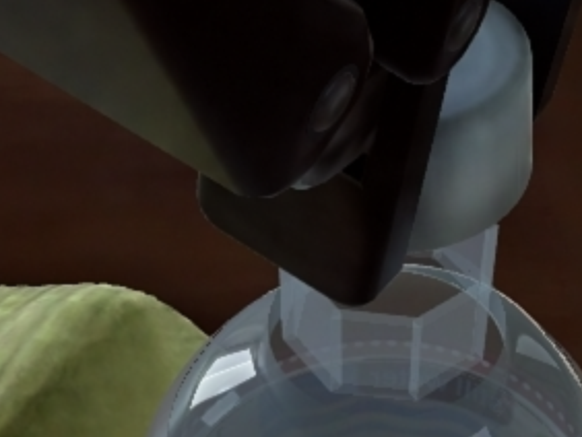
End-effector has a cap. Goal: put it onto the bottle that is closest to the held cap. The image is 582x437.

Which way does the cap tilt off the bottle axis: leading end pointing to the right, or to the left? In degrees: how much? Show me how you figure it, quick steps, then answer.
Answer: Leading end at (400, 162)
10 mm back along its center line: (396, 94)
If it were straight, that would be at (403, 96)
The difference has a component of 6.7 px to the left
At about 9.29 px/mm, that's 6.7 / 9.29 = 0.7 mm
Its rear end leans asin(0.7 / 10) = 4° that way, so its leading end points to the right
So: Right, 4°

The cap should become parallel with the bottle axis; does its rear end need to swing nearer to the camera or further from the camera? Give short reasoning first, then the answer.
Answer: Leading end at (400, 162)
10 mm back along its center line: (396, 94)
If it were straight, that would be at (403, 96)
The difference has a component of 2.5 px further from the camera
At about 6.02 px/mm, that's 2.5 / 6.02 = 0.4 mm
Its rear end leans asin(0.4 / 10) = 2° that way, so its leading end points nearer to the camera
So: Nearer

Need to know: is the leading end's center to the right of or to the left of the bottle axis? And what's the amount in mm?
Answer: Right, 0.6 mm

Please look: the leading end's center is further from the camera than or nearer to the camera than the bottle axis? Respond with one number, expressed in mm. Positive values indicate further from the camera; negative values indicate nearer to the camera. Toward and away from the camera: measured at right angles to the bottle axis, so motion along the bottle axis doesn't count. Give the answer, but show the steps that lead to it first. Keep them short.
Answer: Leading end at (400, 162), bottle at (391, 244)
Gap along the axis ≈ 3.9 mm
Pushed straight on, it lands at (399, 186)
Its miss has a component of 58.5 px further from the camera
Scale that way ≈ 6.34 px/mm
Offset = 58.5 / 6.34 = 9.2 mm
So: 9.2

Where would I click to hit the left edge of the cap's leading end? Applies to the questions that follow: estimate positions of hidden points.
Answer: (266, 164)

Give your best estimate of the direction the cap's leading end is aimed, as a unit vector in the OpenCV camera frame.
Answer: [-0.06, 0.74, 0.66]

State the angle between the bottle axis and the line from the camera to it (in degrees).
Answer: 43°

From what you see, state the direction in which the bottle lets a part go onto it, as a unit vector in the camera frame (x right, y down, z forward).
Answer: [-0.14, 0.71, 0.69]

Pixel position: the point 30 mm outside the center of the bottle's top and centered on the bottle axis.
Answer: (399, 33)

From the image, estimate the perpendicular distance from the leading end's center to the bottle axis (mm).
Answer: 9.3 mm
